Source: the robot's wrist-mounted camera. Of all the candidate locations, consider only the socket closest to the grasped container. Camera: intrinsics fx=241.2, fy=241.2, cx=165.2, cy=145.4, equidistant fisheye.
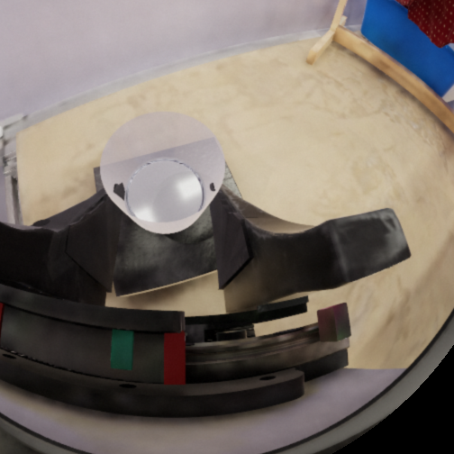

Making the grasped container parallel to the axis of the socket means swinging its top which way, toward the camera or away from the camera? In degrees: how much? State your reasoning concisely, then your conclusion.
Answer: If it were straight, the grasped container would be seen about 24° from end-on
It's seen about 21° from end-on
Its top leans 24 - 21 = 3° toward the camera, so its bottom points away from the camera
Answer: Away, 3 degrees

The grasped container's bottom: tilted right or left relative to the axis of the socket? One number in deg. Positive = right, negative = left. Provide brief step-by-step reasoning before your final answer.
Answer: Bottom at (165, 193)
30 mm back along its center line: (163, 174)
If it were straight, that would be at (162, 171)
The difference has a component of 1.1 px right
At about 1.86 px/mm, that's 1.1 / 1.86 = 0.6 mm
Its top leans asin(0.6 / 30) = 1° that way, so its bottom points left
Answer: -1

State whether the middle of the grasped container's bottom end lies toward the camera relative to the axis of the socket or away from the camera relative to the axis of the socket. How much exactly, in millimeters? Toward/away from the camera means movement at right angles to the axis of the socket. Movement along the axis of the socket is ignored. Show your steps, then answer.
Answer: Bottom at (165, 193), socket at (189, 205)
Gap along the axis ≈ 18.8 mm
Pushed straight in, it lands at (166, 204)
Its miss has a component of 1.2 px away from the camera
Scale that way ≈ 1.3 px/mm
Offset = 1.2 / 1.3 = 0.9 mm
Answer: Away, 0.9 mm

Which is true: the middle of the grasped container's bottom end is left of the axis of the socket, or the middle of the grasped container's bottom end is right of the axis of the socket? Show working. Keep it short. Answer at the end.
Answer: Bottom at (165, 193), socket at (189, 205)
Gap along the axis ≈ 18.8 mm
Pushed straight in, it lands at (166, 204)
Its miss has a component of 23.2 px left
Scale that way ≈ 1.4 px/mm
Offset = 23.2 / 1.4 = 16.6 mm
Answer: Left
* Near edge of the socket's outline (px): (190, 243)
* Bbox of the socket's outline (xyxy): [150, 171, 228, 243]
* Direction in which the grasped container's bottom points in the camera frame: [0.03, 0.53, 0.85]
